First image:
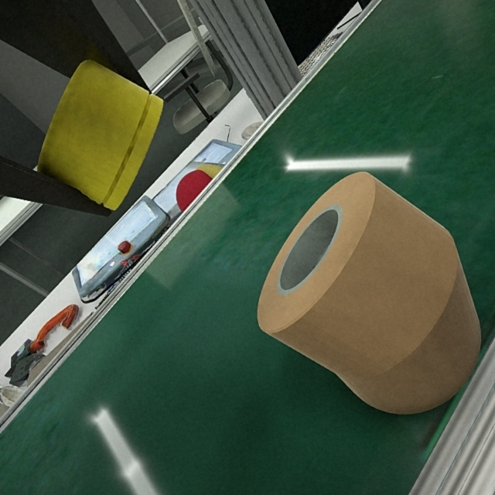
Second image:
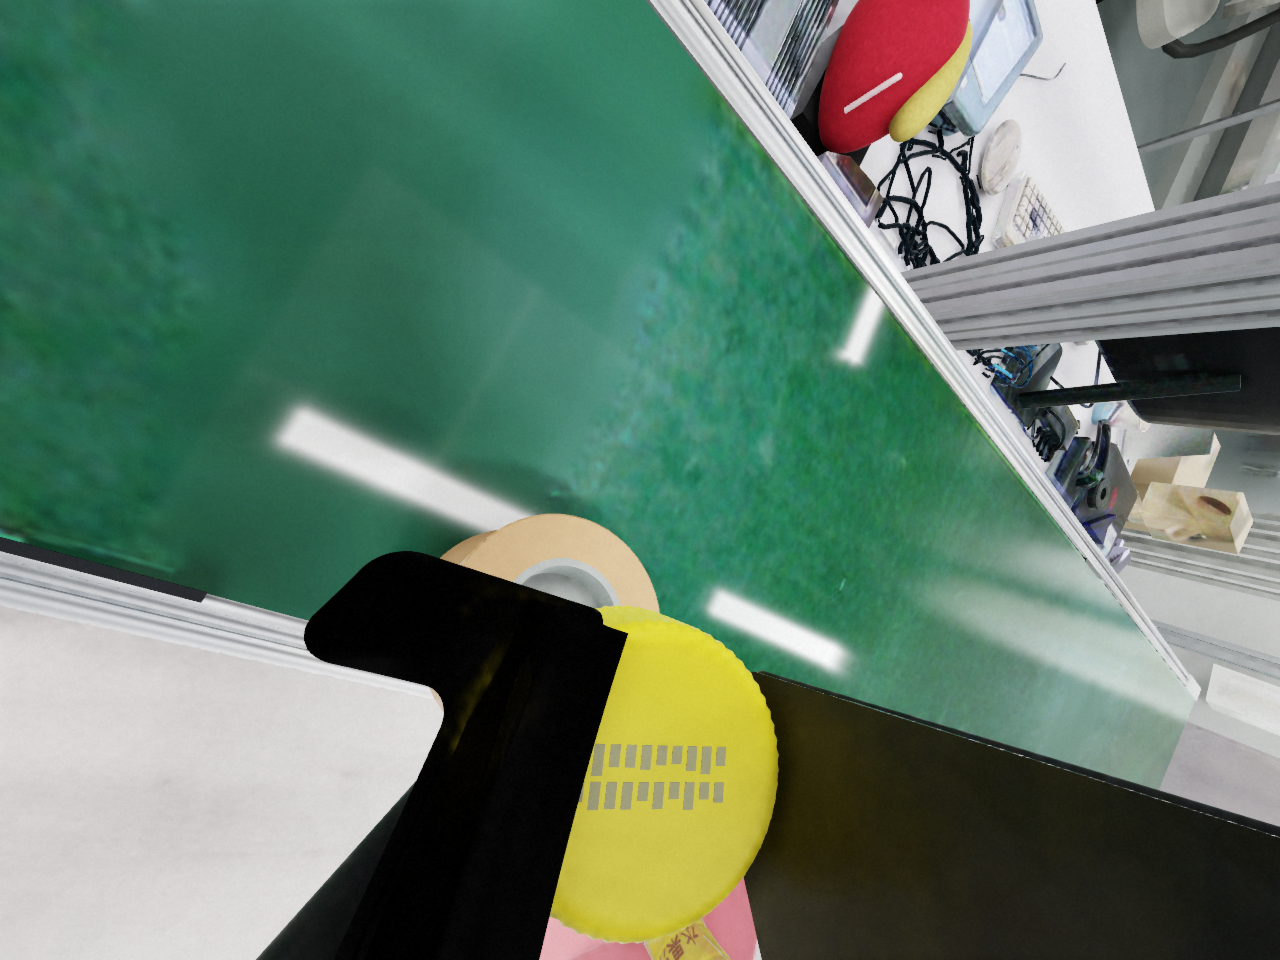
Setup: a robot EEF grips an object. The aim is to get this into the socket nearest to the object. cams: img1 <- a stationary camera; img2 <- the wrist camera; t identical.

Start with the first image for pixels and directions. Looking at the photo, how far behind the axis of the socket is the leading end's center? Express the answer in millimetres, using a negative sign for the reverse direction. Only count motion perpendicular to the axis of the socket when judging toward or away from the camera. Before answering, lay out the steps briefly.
The first image: leading end at (137, 155), socket at (307, 249)
The second image: leading end at (615, 717), socket at (564, 624)
Let g be the gap along the axis, d the offset away from the first image's camera, and s the offset downward in the first image
s ≈ 4.1 mm
In the first image it looks 51.0 mm out along the axis: 0.95 g + 0.31 d - 0.01 s = 51.0
In the second image it looks 14.3 mm across the axis (down is positive): -0.72 d - 0.7 s = 14.3
Solving: g = 61.5 mm, d = -23.8 mm
So: -23.8
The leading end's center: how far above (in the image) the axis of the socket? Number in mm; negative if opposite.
-4.1
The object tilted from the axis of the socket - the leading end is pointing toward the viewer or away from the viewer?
away
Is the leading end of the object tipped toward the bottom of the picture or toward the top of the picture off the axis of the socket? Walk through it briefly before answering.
Leading end at (137, 155)
10 mm back along its center line: (99, 137)
If it were straight, that would be at (103, 134)
The difference has a component of 4.5 px toward the bottom of the picture
At about 3.88 px/mm, that's 4.5 / 3.88 = 1.2 mm
Its tail end leans asin(1.2 / 10) = 7° that way, so its leading end points toward the top of the picture
So: up
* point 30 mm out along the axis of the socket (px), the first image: (237, 204)
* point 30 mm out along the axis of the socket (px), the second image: (612, 613)
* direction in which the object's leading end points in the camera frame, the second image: [-0.26, 0.18, 0.95]
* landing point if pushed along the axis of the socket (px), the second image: (503, 700)
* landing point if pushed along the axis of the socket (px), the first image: (321, 273)
